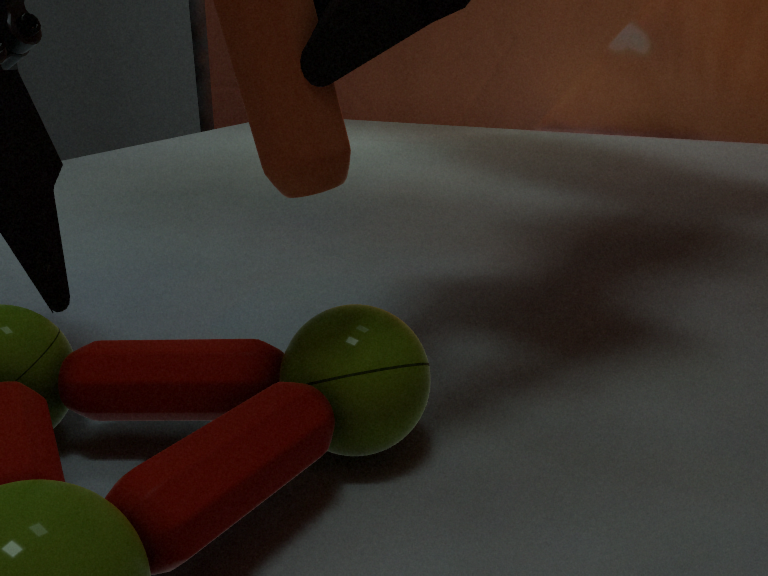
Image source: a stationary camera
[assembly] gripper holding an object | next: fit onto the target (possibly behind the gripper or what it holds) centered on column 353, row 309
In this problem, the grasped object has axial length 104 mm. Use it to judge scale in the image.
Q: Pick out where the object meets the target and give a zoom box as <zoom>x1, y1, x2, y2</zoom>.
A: <zoom>200, 150, 500, 450</zoom>
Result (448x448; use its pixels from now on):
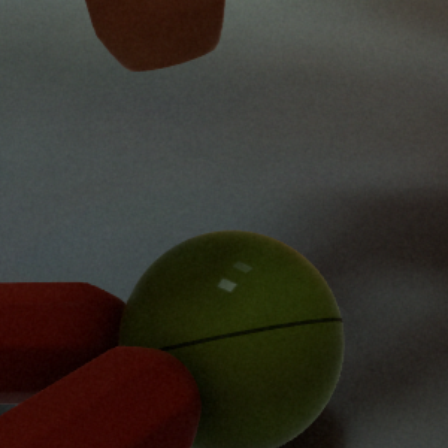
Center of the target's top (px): (228, 238)
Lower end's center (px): (222, 239)
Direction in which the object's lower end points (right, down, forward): [0.23, 0.93, 0.30]
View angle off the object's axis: 71.7 degrees
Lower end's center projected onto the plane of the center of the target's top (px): (222, 259)
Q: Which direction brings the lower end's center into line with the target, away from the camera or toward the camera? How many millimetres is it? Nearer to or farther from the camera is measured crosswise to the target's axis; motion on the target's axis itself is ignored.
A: Away, 8.2 mm
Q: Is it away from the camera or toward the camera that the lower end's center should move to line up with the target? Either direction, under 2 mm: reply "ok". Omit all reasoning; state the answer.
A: Away
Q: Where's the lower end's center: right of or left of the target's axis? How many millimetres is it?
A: Left, 1.0 mm
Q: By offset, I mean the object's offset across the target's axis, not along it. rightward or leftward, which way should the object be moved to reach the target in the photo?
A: rightward
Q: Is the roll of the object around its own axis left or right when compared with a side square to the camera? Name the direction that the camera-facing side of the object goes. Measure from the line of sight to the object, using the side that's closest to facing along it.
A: Left
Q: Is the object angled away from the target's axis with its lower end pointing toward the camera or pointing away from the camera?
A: Toward
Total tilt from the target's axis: 12.9 degrees
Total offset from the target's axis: 8.2 mm
